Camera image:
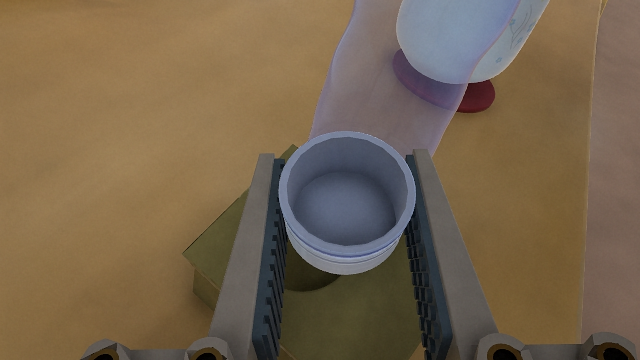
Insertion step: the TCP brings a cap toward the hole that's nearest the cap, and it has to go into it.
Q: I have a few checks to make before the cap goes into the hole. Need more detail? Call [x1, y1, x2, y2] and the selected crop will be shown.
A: [170, 30, 500, 360]
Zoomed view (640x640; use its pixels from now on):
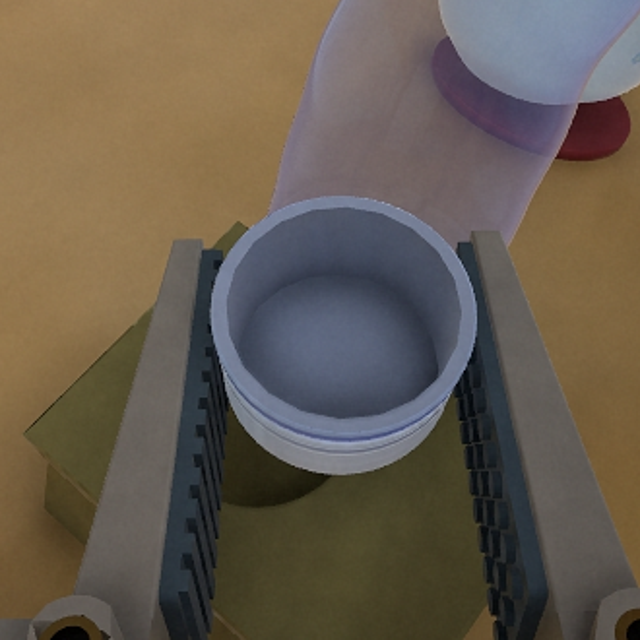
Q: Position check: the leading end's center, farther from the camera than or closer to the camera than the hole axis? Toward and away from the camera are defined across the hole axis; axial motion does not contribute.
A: Closer
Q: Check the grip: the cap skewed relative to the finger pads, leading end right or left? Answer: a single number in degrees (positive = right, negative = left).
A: -2
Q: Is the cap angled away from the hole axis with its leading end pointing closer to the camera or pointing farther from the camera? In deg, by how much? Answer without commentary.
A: 0°
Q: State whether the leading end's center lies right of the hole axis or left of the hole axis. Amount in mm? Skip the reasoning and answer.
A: Right, 12.7 mm
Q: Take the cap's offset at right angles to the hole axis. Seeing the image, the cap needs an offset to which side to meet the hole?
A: The left
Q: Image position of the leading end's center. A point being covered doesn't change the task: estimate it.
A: (336, 368)
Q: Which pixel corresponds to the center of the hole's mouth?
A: (257, 404)
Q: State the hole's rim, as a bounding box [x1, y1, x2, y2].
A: [155, 312, 359, 507]
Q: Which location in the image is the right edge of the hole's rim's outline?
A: (359, 407)
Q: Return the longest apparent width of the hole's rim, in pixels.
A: 205 px
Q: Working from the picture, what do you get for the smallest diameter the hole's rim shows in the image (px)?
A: 194 px
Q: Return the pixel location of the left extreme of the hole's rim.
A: (155, 401)
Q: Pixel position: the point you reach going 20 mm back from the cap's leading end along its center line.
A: (343, 309)
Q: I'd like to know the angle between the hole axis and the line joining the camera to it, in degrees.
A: 19°
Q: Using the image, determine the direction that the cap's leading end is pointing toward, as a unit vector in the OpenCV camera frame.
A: [0.00, 0.46, 0.89]
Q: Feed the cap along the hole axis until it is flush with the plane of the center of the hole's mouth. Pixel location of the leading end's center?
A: (327, 429)
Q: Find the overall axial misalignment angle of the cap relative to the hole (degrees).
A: 1°
